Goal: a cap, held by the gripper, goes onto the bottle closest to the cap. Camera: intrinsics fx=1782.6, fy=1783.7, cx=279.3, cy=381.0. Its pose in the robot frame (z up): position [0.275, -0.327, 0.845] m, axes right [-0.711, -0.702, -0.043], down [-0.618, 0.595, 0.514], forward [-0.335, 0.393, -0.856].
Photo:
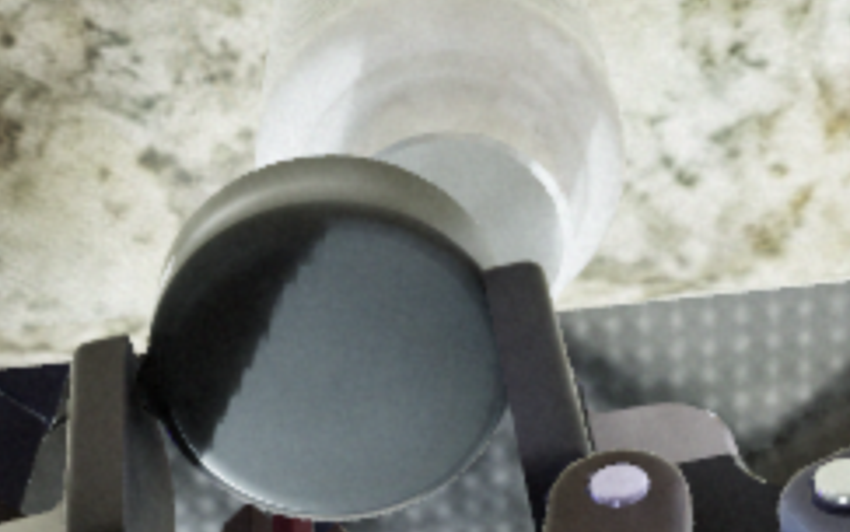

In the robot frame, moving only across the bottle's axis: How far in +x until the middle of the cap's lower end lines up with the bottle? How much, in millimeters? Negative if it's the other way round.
-11.1

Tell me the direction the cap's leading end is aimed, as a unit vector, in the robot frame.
[0.01, 0.01, -1.00]

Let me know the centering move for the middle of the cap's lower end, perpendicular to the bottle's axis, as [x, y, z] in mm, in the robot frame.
[-11.1, -8.8, 0.0]

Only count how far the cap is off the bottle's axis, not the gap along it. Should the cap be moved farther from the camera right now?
Yes

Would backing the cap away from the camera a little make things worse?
No

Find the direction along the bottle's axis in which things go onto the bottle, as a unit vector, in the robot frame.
[0.00, 0.00, -1.00]

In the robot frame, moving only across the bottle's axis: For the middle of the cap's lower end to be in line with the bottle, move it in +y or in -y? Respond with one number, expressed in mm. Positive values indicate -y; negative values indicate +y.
8.8

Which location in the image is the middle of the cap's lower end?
(330,313)

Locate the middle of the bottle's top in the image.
(446,248)

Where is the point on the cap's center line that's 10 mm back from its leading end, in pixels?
(330,357)

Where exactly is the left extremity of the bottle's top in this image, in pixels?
(318,252)

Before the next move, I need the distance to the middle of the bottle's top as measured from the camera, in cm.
22.4 cm

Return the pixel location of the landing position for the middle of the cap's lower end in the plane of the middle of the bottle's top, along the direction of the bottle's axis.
(333,235)

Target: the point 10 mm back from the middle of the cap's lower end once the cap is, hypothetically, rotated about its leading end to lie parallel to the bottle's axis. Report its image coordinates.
(329,357)

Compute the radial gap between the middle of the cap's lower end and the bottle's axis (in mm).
14.1

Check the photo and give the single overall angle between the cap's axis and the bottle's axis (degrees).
1
